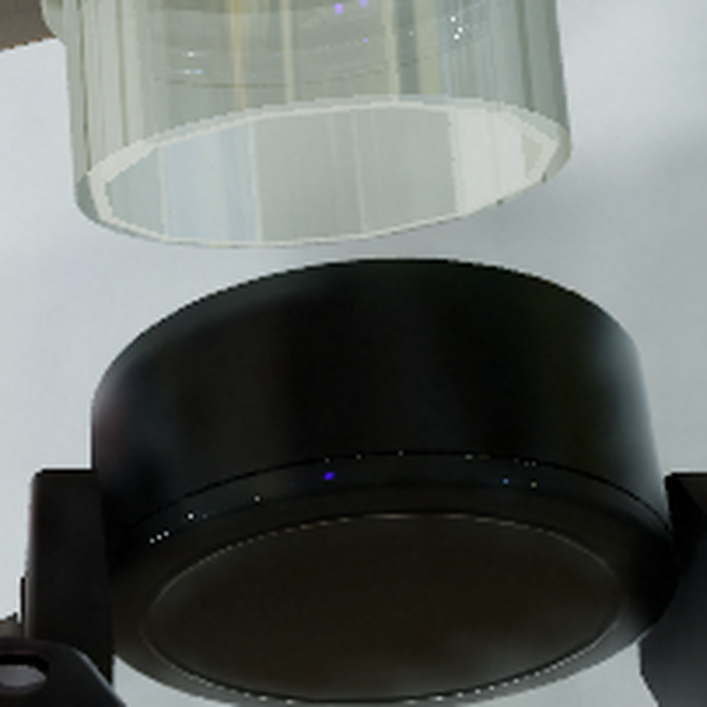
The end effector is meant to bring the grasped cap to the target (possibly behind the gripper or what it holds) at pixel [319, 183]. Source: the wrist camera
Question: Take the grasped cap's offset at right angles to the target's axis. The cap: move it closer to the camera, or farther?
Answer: Farther
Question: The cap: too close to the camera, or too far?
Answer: Too close
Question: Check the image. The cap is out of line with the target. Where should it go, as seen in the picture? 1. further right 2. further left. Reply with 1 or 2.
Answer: 2
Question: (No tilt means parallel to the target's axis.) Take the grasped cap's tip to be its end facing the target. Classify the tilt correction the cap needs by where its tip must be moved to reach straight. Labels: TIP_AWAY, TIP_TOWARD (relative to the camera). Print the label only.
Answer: TIP_TOWARD
